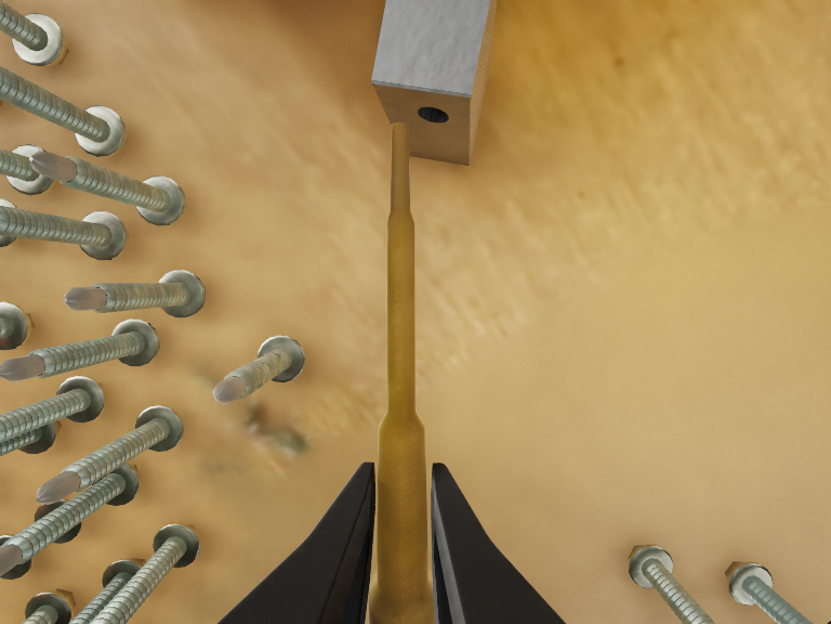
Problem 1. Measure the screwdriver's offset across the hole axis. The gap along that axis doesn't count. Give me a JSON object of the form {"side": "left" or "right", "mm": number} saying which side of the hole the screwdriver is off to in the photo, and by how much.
{"side": "left", "mm": 6.4}

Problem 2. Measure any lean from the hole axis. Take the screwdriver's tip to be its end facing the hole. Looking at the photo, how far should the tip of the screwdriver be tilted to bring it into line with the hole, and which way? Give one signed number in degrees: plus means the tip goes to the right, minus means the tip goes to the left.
12°

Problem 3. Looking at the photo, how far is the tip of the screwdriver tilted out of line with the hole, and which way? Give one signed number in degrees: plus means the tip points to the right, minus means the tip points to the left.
-12°

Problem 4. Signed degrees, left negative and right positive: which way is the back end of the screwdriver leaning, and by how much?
+12°

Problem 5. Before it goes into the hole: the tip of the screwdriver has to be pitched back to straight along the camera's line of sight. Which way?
Away from the lens

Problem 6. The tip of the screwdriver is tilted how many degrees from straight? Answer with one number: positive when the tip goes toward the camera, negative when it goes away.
+5°

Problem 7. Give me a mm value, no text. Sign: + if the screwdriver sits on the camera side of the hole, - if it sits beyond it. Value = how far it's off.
5.3

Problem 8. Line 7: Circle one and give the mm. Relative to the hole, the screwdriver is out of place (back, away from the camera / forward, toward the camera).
Forward, toward the camera, 5.3 mm

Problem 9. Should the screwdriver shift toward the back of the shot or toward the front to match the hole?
Toward the back
